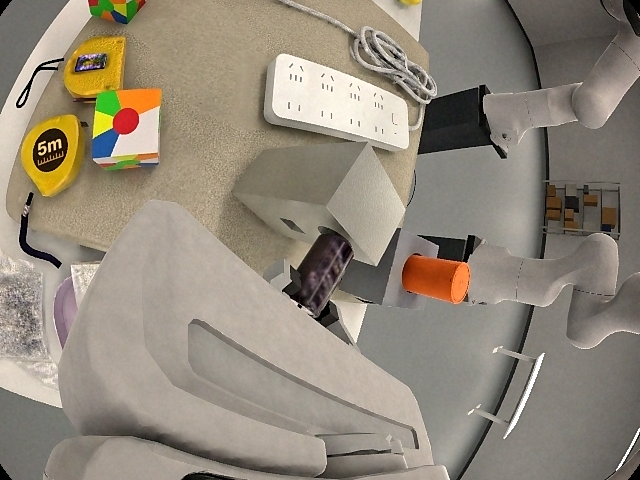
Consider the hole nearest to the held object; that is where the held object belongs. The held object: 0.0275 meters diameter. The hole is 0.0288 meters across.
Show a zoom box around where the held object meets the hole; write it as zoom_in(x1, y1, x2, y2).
zoom_in(280, 180, 430, 330)
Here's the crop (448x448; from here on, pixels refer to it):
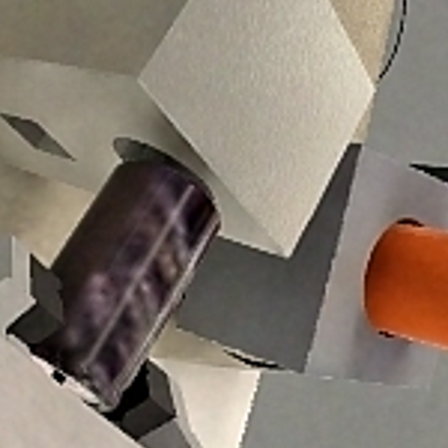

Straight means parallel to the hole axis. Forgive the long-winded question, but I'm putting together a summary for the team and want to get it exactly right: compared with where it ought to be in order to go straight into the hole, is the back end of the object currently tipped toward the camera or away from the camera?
Toward

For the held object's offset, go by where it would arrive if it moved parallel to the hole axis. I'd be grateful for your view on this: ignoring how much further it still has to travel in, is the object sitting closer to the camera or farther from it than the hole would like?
closer

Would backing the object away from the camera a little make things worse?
No

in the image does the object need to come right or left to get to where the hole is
left

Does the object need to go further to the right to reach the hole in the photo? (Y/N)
N
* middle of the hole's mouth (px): x=162, y=171
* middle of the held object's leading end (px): x=169, y=194
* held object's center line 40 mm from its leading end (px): x=79, y=341
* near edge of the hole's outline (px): x=171, y=156
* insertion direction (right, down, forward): [0.51, -0.82, 0.25]
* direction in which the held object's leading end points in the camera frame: [0.50, -0.76, 0.42]
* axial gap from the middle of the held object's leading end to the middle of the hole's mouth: 7.6 mm
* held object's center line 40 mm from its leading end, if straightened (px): x=77, y=346
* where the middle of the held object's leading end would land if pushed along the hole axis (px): x=186, y=167
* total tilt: 10.7°
